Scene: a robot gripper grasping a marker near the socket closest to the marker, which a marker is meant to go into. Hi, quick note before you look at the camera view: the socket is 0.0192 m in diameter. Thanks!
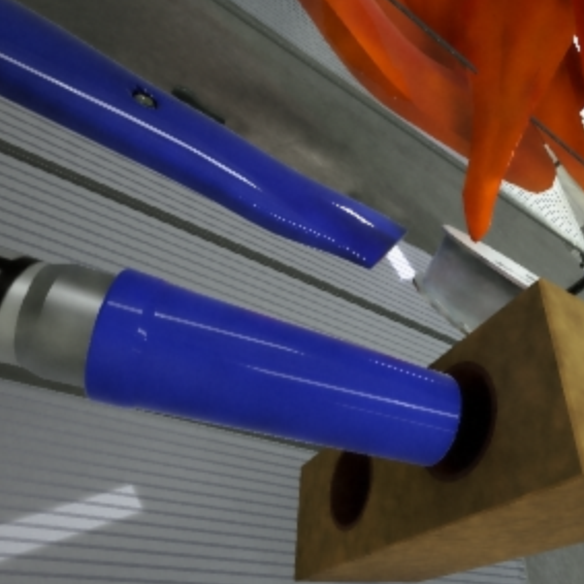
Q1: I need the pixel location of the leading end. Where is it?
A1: (438, 420)
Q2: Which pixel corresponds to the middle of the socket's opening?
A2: (453, 420)
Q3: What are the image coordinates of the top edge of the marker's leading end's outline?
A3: (450, 375)
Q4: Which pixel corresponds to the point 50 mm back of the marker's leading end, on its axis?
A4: (83, 327)
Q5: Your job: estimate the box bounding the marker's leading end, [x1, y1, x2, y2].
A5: [416, 375, 463, 467]
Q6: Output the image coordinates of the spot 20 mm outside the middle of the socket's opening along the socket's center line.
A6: (352, 394)
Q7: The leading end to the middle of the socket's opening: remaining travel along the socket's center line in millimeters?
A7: 4.7 mm
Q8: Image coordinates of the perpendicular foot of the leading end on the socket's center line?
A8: (432, 415)
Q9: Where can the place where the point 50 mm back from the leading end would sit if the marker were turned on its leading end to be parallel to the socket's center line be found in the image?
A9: (69, 326)
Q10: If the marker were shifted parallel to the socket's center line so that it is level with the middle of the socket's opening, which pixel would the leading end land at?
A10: (459, 426)
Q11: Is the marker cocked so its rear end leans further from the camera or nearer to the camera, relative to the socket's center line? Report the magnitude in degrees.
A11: further, 9°
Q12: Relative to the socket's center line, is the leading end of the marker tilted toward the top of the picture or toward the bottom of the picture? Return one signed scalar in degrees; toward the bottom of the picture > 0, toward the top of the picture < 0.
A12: 0
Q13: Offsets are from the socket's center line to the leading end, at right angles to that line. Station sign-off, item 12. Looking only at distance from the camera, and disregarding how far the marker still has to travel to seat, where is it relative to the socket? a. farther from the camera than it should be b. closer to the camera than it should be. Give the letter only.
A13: b
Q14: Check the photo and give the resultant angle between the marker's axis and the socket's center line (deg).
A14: 9°
